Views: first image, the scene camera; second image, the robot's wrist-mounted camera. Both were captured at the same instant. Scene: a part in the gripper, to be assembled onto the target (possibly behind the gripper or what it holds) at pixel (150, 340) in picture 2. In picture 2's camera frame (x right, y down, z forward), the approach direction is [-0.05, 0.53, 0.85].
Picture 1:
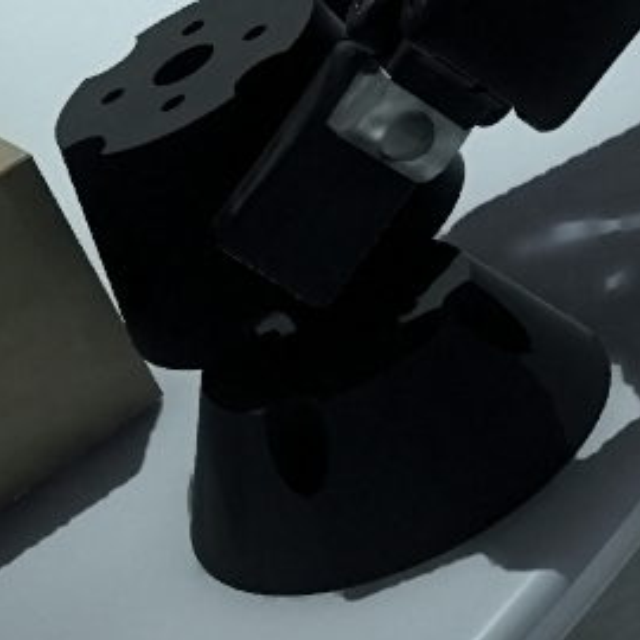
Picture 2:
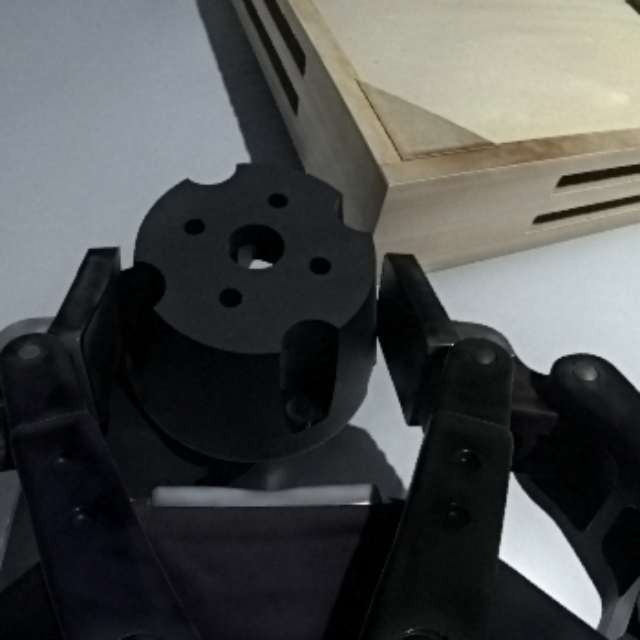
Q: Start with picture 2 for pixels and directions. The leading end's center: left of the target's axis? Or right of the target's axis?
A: right
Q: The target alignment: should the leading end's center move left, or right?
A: left
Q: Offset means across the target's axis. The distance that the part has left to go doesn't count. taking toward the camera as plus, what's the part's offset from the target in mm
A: +6 mm
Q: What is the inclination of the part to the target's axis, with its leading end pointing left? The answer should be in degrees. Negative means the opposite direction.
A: 1
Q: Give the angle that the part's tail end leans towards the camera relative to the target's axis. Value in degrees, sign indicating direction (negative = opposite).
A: -4
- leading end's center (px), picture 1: (296, 248)
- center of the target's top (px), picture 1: (334, 323)
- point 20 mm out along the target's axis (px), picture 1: (281, 220)
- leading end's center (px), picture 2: (251, 341)
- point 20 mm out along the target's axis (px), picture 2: (137, 302)
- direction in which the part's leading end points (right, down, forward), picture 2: [-0.06, 0.59, 0.81]
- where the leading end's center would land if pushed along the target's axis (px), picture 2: (251, 346)
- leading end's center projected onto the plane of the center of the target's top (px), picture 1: (304, 263)
